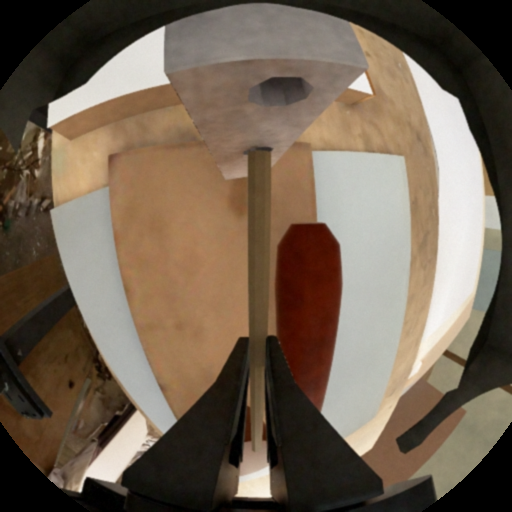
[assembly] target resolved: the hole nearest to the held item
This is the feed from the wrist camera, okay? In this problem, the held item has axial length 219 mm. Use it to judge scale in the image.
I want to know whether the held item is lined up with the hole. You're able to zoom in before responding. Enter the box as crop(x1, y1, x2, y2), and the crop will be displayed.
crop(200, 110, 300, 210)
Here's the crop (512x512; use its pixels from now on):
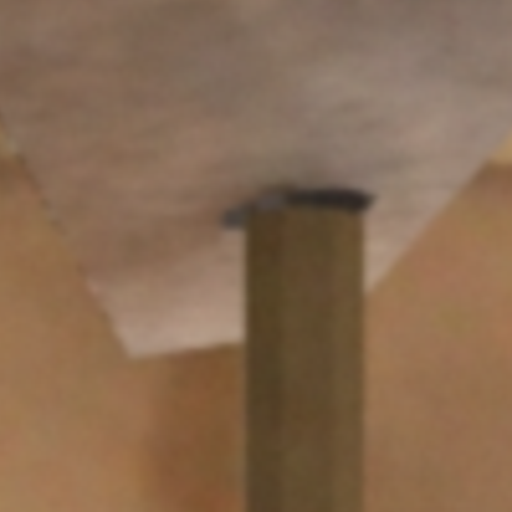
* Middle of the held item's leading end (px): (303, 219)
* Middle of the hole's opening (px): (297, 210)
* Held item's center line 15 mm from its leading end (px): (302, 419)
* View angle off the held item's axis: 78°
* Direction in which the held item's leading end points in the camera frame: [0.00, -0.96, -0.28]
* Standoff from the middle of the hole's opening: 2 mm
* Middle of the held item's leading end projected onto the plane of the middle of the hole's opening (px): (298, 188)
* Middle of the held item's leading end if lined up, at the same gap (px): (302, 240)
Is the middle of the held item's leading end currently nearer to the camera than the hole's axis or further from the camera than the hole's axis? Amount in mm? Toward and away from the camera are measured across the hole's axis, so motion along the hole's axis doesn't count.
Nearer, 7 mm
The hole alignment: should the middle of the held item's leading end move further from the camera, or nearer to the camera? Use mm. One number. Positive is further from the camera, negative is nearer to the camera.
7
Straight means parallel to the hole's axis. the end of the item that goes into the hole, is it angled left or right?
right
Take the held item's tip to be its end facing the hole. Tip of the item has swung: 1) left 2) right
2
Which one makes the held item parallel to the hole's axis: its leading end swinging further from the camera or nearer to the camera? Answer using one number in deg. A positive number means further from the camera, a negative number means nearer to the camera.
1
